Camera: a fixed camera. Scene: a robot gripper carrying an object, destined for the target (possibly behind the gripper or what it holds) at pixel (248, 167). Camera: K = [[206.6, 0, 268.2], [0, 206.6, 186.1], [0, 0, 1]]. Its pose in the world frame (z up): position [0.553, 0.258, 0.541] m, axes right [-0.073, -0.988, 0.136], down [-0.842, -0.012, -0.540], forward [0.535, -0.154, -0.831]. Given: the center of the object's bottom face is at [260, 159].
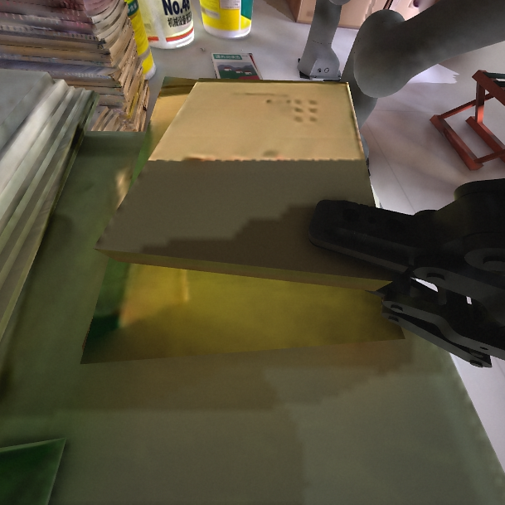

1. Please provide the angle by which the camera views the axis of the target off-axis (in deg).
38°

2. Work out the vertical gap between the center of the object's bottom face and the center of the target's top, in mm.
21.6 mm

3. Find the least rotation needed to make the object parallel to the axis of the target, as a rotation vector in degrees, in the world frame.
[9, -5, 0]

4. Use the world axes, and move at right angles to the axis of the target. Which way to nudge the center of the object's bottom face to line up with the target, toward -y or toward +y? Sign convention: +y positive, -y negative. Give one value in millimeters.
7.0

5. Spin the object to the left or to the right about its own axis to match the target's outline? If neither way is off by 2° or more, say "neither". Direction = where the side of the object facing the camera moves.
Right

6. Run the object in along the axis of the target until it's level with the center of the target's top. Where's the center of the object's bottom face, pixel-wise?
[257, 176]

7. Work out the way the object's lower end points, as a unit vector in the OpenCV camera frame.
[0.03, 0.61, 0.79]

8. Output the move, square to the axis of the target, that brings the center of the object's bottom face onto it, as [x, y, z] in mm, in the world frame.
[8.9, 7.0, 0.0]

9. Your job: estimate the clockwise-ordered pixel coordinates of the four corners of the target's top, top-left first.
[164, 76], [317, 89], [405, 337], [61, 380]

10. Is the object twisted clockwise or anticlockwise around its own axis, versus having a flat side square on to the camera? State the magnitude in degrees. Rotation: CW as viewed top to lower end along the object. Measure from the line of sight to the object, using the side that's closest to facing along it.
Clockwise, 11°

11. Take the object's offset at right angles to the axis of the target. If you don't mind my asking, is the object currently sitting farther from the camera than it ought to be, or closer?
closer

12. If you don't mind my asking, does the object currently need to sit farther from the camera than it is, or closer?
farther

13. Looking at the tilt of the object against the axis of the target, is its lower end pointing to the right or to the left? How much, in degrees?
Right, 9°

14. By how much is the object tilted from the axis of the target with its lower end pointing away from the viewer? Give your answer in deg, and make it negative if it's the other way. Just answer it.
-4

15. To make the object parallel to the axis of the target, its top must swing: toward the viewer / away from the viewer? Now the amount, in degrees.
Toward, 4°
